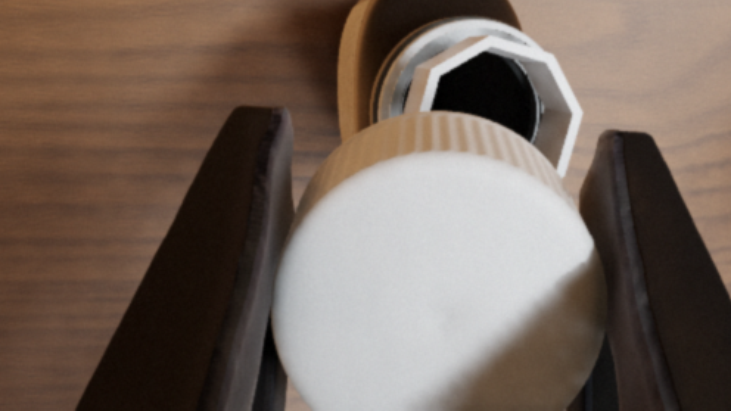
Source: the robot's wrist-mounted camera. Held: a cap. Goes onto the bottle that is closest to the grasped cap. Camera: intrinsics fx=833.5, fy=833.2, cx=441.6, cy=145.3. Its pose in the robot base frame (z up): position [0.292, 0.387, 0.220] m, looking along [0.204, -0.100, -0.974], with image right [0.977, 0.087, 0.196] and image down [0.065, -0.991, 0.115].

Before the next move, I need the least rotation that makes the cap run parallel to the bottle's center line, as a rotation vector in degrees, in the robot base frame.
[-8, 9, 0]
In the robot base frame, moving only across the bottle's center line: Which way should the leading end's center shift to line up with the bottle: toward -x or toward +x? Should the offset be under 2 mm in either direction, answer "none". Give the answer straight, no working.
+x
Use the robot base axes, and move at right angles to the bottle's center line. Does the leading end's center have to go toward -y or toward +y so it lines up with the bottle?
+y
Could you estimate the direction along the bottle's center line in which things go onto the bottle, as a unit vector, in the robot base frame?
[0.00, 0.00, -1.00]
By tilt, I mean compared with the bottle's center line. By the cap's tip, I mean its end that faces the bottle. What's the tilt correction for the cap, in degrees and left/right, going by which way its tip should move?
10° left
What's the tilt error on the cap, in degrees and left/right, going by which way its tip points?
10° right
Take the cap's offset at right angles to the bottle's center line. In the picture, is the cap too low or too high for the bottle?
It's too low in the picture.
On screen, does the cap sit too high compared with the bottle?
No
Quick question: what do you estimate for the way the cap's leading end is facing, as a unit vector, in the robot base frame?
[0.16, 0.13, -0.98]
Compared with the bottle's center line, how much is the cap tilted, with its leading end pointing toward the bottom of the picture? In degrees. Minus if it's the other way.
-7
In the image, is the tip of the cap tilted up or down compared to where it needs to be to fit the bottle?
up
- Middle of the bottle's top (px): (499, 124)
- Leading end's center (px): (436, 251)
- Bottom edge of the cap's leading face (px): (436, 382)
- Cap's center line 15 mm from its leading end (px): (440, 314)
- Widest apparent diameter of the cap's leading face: 288 px
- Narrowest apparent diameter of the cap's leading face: 270 px
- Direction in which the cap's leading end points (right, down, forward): [-0.03, -0.23, 0.97]
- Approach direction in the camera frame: [-0.20, -0.12, 0.97]
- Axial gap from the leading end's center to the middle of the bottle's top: 29 mm
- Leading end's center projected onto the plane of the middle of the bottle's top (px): (396, 201)
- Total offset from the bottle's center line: 18 mm
